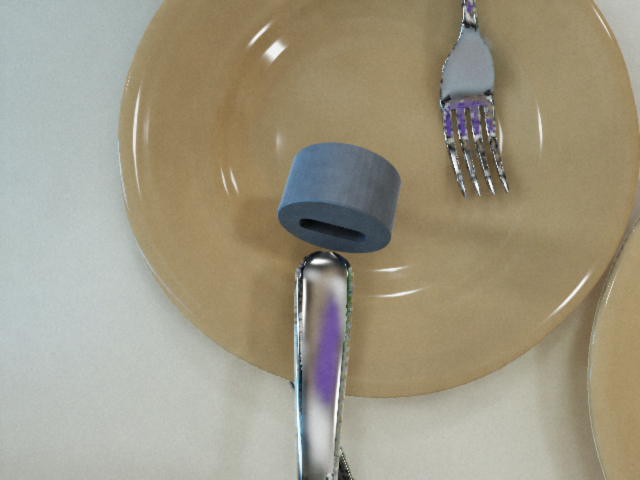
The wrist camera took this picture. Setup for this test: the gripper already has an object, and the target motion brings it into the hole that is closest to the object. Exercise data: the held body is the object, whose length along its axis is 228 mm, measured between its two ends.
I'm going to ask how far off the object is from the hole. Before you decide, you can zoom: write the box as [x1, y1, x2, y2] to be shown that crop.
[140, 100, 520, 480]
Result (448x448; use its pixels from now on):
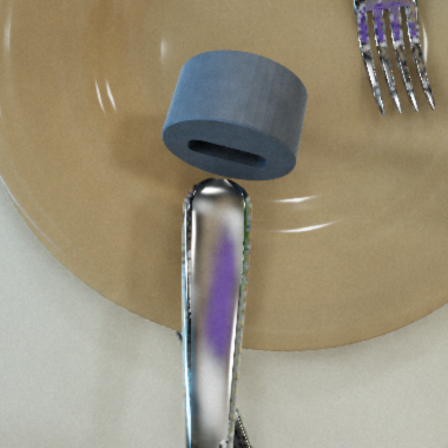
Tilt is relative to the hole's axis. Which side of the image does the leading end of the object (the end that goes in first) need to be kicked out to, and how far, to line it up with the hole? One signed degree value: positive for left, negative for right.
-11°
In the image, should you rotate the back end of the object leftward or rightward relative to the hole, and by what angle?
Leftward, 11°
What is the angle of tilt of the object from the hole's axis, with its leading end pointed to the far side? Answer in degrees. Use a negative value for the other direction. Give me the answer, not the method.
-3
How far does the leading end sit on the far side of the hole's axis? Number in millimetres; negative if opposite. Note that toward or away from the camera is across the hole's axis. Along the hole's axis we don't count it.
6.0
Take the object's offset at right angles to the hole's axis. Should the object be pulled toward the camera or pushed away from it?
pulled
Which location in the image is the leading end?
[218, 180]
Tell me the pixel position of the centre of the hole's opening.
[227, 153]
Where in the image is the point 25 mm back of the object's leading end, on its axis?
[215, 270]
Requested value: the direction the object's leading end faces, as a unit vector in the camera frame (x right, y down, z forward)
[0.04, -0.95, 0.31]
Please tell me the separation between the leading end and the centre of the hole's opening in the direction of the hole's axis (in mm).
6.0
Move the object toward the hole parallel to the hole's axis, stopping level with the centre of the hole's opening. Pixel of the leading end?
[223, 161]
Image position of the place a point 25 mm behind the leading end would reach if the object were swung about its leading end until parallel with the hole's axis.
[197, 267]
